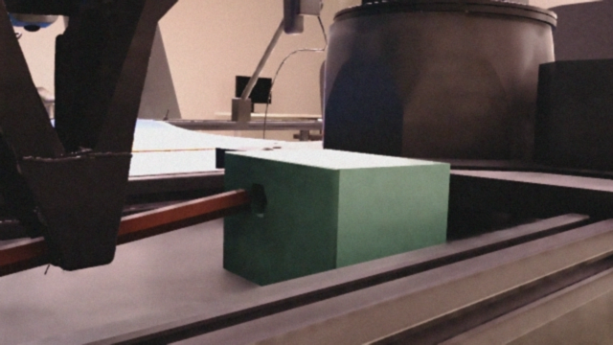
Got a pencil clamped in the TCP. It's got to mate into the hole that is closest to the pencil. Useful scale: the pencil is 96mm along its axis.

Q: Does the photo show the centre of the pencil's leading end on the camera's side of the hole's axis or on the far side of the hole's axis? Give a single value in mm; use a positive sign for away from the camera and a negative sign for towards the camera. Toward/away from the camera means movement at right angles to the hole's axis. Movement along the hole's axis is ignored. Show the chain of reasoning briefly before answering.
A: Leading end at (245, 199), hole at (257, 200)
Gap along the axis ≈ 1.4 mm
Pushed straight in, it lands at (250, 199)
Its miss has a component of 7.7 px away from the camera
Scale that way ≈ 1.79 px/mm
Offset = 7.7 / 1.79 = 4.3 mm
=> 4.3

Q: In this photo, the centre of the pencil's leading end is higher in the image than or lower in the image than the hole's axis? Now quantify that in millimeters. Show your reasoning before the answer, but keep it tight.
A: Leading end at (245, 199), hole at (257, 200)
Gap along the axis ≈ 1.4 mm
Pushed straight in, it lands at (250, 199)
Its miss has a component of 1.6 px up in the image
Scale that way ≈ 3.39 px/mm
Offset = 1.6 / 3.39 = 0.5 mm
=> 0.5 mm higher

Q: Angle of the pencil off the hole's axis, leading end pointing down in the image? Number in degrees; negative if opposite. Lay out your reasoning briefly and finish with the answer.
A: Leading end at (245, 199)
50 mm back along its center line: (74, 242)
If it were straight, that would be at (71, 213)
The difference has a component of 29.5 px down in the image
At about 4.07 px/mm, that's 29.5 / 4.07 = 7.2 mm
Its rear end leans asin(7.2 / 50) = 8° that way, so its leading end points up in the image
=> -8
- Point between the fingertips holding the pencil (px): (68, 250)
